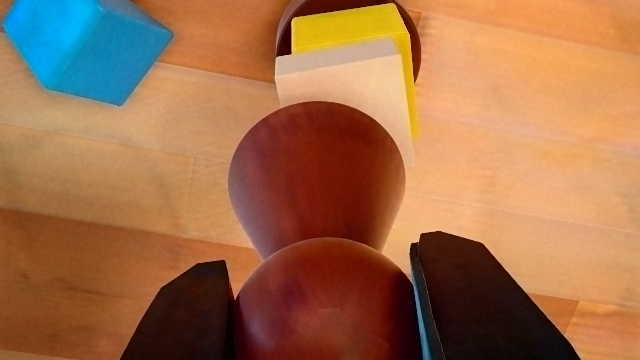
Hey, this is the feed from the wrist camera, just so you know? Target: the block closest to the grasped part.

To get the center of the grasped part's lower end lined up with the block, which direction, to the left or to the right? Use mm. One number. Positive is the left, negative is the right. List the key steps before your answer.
Leading end at (316, 182), block at (347, 124)
Gap along the axis ≈ 8.8 mm
Pushed straight on, it lands at (315, 164)
Its miss has a component of 36.3 px to the left
Scale that way ≈ 4.34 px/mm
Offset = 36.3 / 4.34 = 8.4 mm
Answer: -8.4
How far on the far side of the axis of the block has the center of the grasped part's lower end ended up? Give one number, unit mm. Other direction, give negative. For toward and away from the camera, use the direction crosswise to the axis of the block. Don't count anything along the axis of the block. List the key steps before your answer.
Leading end at (316, 182), block at (347, 124)
Gap along the axis ≈ 8.8 mm
Pushed straight on, it lands at (315, 164)
Its miss has a component of 36.6 px further from the camera
Scale that way ≈ 3.94 px/mm
Offset = 36.6 / 3.94 = 9.3 mm
Answer: 9.3
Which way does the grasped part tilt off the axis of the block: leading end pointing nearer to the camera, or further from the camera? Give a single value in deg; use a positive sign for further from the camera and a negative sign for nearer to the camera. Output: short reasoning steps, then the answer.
If it were straight, the grasped part would be seen about 28° from end-on
It's seen about 27° from end-on
Its tail end leans 28 - 27 = 1° nearer to the camera, so its leading end points further from the camera
Answer: 1
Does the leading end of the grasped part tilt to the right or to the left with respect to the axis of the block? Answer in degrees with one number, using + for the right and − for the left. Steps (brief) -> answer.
Leading end at (316, 182)
50 mm back along its center line: (328, 319)
If it were straight, that would be at (326, 323)
The difference has a component of 3.1 px to the right
At about 6.11 px/mm, that's 3.1 / 6.11 = 0.5 mm
Its tail end leans asin(0.5 / 50) = 1° that way, so its leading end points to the left
Answer: -1
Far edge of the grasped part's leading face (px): (326, 256)
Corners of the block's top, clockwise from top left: (273, 76), (402, 53), (417, 168), (297, 189)
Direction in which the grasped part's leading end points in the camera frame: [-0.04, -0.44, 0.89]
